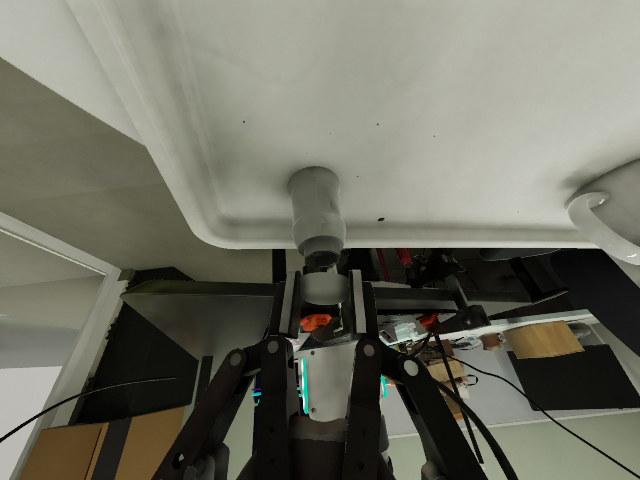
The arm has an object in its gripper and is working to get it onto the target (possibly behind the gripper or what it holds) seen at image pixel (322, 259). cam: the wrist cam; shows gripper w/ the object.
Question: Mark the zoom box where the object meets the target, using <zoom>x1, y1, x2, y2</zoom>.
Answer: <zoom>260, 240, 360, 340</zoom>
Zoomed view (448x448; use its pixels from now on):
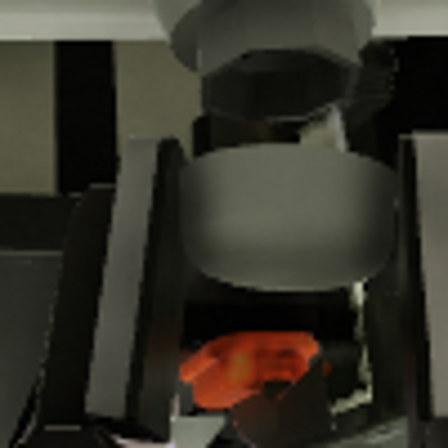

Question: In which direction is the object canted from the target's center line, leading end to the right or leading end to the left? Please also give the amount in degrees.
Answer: 8° right

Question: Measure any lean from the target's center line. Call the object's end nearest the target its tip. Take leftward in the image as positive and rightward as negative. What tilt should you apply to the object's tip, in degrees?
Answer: 8°

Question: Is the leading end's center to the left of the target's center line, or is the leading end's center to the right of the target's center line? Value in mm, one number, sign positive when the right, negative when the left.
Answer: -0.4

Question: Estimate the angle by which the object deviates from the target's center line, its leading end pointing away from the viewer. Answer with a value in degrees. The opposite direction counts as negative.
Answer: -3
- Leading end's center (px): x=288, y=183
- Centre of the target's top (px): x=279, y=87
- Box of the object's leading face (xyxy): [178, 144, 399, 214]
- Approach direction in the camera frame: [-0.10, -0.84, 0.54]
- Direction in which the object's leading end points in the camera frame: [0.03, -0.87, 0.48]
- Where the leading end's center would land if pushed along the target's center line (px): x=277, y=93
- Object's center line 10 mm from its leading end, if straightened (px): x=297, y=252
